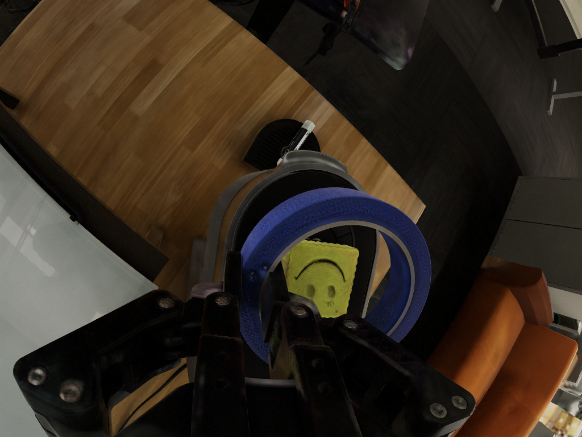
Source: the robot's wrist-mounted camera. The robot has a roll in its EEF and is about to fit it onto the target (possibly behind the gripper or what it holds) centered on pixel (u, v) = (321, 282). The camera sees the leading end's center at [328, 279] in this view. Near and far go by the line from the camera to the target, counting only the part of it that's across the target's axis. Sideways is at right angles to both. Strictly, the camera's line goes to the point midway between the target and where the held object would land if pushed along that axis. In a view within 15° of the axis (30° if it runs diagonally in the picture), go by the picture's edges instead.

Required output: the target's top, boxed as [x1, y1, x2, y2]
[277, 240, 360, 318]

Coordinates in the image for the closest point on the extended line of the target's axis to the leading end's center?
[340, 295]

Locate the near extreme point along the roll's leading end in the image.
[252, 228]

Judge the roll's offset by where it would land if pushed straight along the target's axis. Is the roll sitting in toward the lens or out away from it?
in

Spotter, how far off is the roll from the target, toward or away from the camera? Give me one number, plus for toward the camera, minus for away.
+12.4 mm

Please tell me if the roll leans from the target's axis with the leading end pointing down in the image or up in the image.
Up

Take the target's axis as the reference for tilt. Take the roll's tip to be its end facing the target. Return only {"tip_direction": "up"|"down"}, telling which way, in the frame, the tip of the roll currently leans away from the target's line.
{"tip_direction": "up"}

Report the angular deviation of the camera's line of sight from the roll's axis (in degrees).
31°

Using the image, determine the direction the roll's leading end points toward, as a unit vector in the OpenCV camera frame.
[-0.17, -0.26, 0.95]

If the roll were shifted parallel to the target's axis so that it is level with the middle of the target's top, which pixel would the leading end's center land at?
[310, 268]

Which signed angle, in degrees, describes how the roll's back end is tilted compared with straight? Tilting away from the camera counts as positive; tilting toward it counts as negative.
-4°

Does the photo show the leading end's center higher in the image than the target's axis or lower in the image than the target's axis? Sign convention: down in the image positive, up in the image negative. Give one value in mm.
-4.1

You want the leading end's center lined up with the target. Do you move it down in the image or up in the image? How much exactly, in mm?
Down, 4.1 mm

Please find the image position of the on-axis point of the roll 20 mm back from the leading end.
[339, 297]

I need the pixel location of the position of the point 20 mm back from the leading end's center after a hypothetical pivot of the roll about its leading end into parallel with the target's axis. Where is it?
[347, 290]

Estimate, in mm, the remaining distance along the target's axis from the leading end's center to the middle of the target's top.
24.5 mm

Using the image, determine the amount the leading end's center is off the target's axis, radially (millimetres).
13.0 mm
